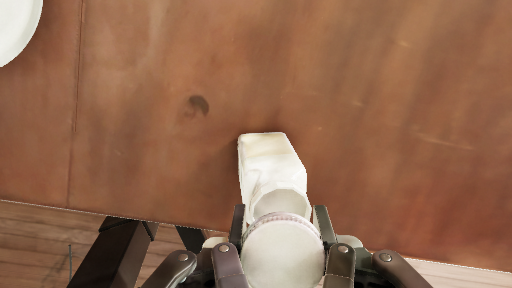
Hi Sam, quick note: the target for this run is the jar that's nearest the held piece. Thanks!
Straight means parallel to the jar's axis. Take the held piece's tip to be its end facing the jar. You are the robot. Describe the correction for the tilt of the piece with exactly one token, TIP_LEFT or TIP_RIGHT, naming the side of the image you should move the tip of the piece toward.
TIP_LEFT
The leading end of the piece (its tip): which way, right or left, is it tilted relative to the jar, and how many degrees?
Right, 2°
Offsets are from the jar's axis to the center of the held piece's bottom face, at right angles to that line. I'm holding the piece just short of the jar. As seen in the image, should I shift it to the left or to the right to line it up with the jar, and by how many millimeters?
To the right, 6 mm
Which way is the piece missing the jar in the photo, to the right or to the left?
It's missing it to the left.
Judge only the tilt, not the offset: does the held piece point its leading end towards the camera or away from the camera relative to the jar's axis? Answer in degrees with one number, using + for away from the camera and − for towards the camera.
15
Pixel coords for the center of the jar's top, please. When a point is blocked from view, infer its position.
(281, 214)
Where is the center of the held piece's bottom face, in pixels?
(281, 252)
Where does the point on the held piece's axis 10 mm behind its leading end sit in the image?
(282, 261)
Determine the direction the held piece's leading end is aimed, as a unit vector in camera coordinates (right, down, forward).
[0.01, -0.10, 0.99]
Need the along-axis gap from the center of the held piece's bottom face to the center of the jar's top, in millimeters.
37 mm
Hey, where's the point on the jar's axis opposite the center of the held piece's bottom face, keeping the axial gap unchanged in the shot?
(292, 250)
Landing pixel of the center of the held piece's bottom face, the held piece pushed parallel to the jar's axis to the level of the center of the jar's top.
(271, 215)
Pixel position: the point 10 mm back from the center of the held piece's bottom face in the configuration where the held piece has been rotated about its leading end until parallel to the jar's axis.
(284, 265)
